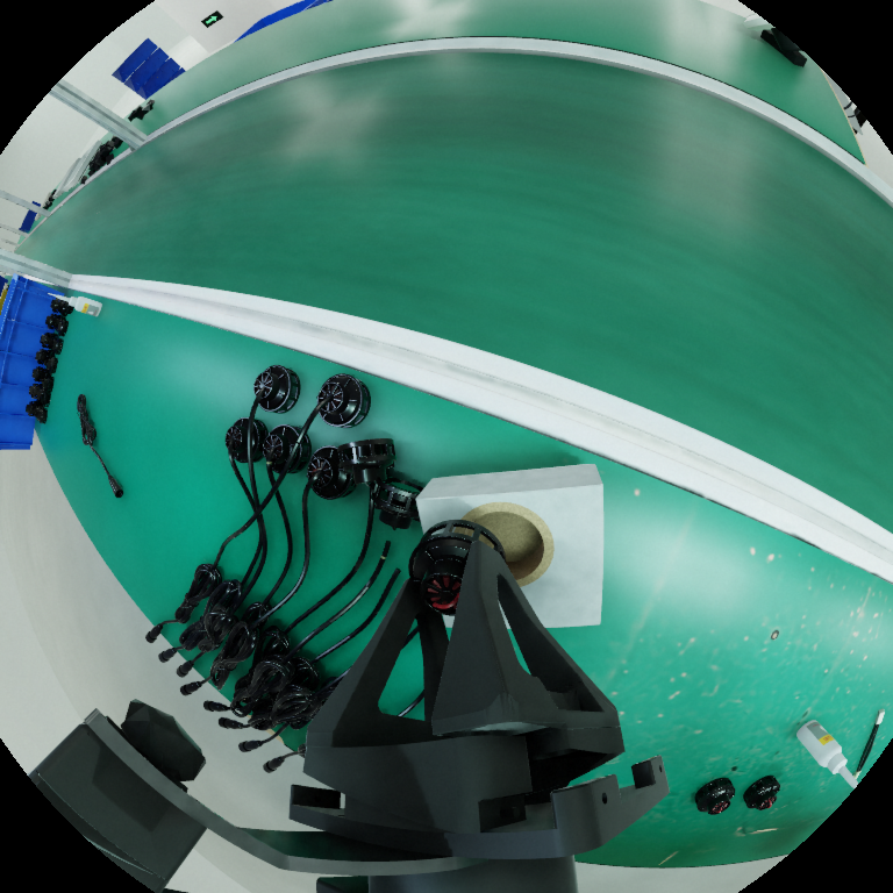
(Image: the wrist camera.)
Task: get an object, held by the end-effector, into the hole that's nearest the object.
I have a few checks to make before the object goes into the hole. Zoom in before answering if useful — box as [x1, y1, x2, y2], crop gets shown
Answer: [410, 460, 630, 680]
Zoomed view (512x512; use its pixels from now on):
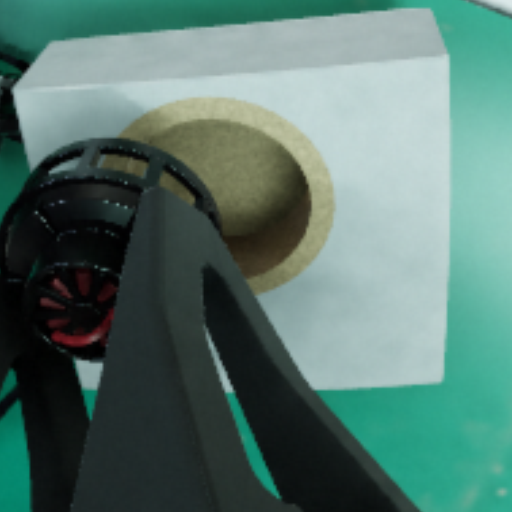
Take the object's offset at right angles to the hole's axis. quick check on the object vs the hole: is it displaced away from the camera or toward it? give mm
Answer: toward the camera, 4 mm
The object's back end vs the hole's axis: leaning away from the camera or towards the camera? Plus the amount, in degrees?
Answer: Away, 1°
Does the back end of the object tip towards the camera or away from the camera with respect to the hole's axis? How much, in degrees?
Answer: Away, 1°
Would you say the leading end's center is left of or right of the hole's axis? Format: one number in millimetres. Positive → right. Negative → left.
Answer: -17
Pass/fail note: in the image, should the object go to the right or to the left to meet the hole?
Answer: To the right
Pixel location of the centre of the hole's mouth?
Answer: [214, 205]
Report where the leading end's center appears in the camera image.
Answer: [119, 226]
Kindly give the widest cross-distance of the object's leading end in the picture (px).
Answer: 206 px
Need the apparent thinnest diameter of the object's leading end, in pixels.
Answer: 164 px
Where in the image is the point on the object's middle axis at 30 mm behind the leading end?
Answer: [79, 331]
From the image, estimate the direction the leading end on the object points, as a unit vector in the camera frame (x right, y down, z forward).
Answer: [0.24, -0.30, 0.92]
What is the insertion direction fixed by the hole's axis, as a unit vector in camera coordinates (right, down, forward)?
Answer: [0.25, -0.28, 0.93]
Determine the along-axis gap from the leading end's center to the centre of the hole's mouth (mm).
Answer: 22 mm
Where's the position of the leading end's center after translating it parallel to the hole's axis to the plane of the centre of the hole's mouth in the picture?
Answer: [142, 168]
